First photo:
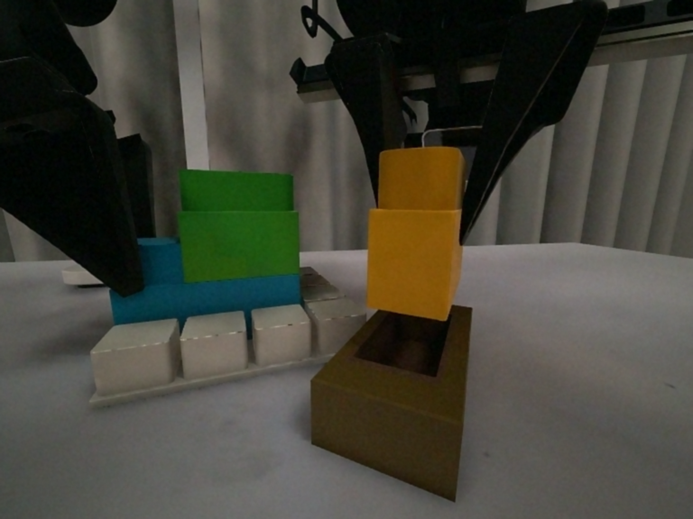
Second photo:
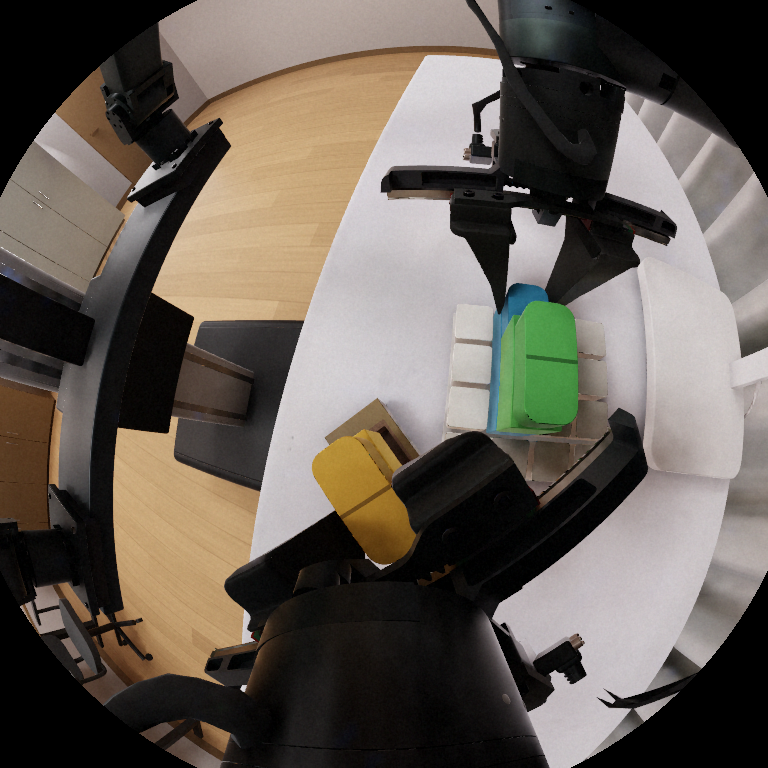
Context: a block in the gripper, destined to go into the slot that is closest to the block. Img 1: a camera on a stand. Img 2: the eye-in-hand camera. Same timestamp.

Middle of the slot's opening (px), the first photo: (410, 332)
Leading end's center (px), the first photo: (420, 291)
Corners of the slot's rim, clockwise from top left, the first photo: (395, 305), (452, 314), (436, 377), (352, 356)
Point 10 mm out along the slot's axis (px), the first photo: (411, 311)
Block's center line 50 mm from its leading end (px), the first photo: (428, 177)
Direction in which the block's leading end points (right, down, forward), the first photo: [-0.01, 0.98, 0.20]
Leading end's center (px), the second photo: (387, 485)
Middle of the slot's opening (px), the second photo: (393, 476)
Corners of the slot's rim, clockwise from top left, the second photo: (349, 451), (384, 425), (439, 499), (401, 525)
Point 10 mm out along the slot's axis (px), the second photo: (390, 477)
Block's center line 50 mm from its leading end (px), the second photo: (368, 499)
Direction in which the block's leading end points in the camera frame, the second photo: [0.18, 0.21, 0.96]
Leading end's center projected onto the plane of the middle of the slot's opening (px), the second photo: (392, 482)
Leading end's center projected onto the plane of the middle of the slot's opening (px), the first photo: (417, 330)
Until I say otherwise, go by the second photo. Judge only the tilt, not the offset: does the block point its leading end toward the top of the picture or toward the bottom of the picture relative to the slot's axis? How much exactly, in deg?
0°
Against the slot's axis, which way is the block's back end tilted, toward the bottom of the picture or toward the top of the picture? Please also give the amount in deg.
0°
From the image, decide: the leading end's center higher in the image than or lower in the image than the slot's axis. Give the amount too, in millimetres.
Lower, 4.2 mm
